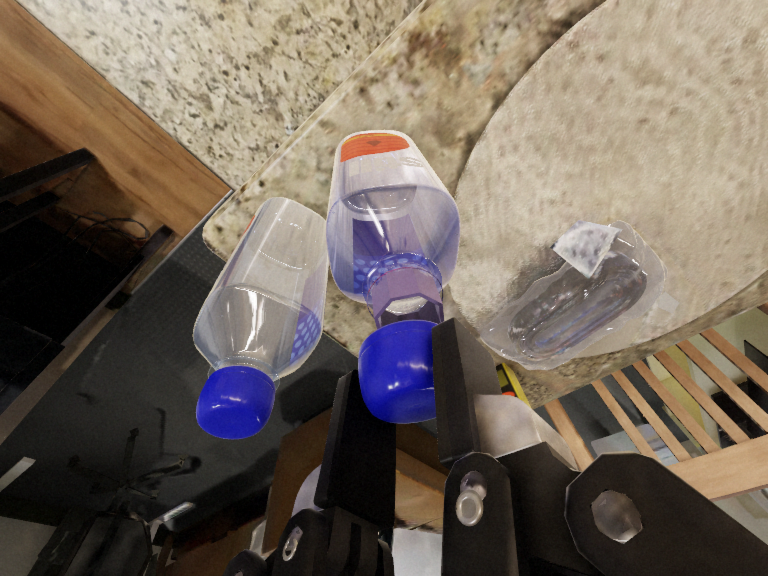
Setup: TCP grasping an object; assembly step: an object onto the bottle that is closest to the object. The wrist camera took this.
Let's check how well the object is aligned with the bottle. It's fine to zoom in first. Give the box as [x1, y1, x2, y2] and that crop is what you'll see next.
[330, 240, 510, 420]
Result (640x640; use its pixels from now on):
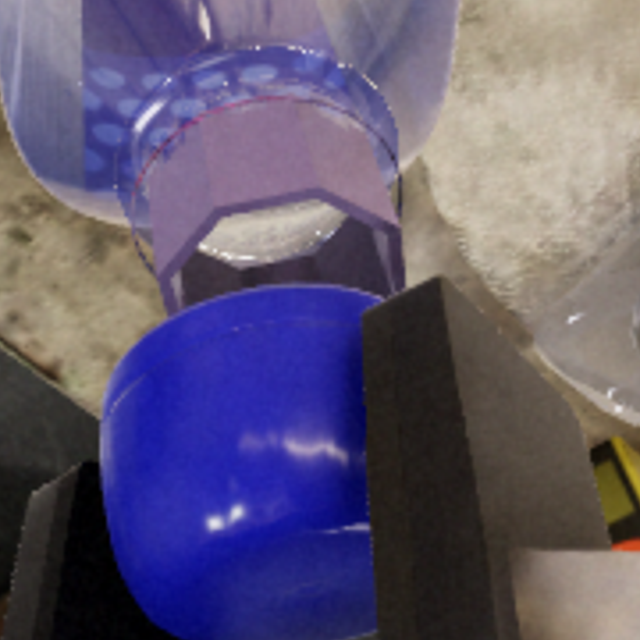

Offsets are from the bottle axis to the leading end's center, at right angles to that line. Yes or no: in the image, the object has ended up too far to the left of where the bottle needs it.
Yes

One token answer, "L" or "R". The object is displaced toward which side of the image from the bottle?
L

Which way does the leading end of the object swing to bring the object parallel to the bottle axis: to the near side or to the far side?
Far side

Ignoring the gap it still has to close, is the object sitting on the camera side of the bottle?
Yes
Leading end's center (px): (268, 379)
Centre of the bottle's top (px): (284, 290)
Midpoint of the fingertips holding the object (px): (290, 453)
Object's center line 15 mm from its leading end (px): (297, 531)
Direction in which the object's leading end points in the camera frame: [-0.12, -0.73, 0.68]
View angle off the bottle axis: 44°
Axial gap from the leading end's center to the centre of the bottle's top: 12.4 mm
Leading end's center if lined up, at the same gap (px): (305, 379)
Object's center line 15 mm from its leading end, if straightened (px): (294, 514)
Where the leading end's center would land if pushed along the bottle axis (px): (251, 289)
